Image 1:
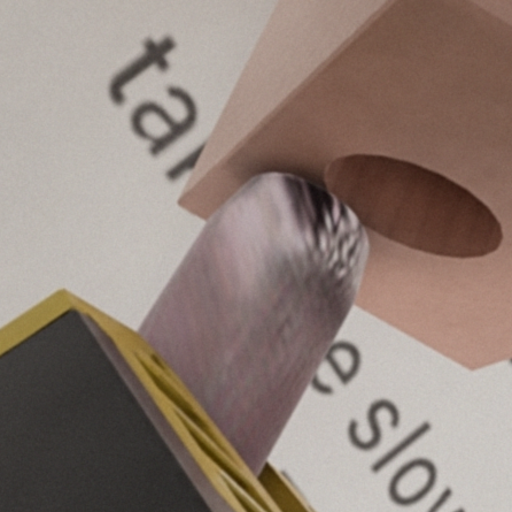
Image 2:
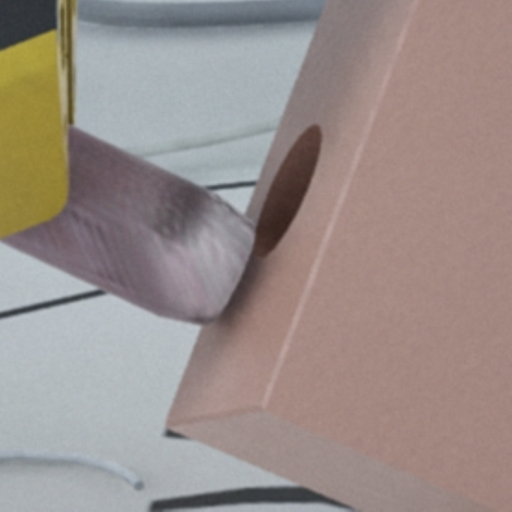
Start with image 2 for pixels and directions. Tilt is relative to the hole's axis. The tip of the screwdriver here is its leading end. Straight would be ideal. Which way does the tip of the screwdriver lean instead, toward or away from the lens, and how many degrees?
Toward the lens, 7.3°
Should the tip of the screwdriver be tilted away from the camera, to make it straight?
Yes
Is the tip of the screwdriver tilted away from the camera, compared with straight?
No
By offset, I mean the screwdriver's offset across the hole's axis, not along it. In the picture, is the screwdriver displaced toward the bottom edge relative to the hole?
Yes
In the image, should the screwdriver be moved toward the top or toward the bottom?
Top
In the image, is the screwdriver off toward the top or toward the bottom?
Bottom
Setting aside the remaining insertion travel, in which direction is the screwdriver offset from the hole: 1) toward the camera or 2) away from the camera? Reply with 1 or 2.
2
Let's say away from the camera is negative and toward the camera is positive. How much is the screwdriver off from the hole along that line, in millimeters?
-4 mm
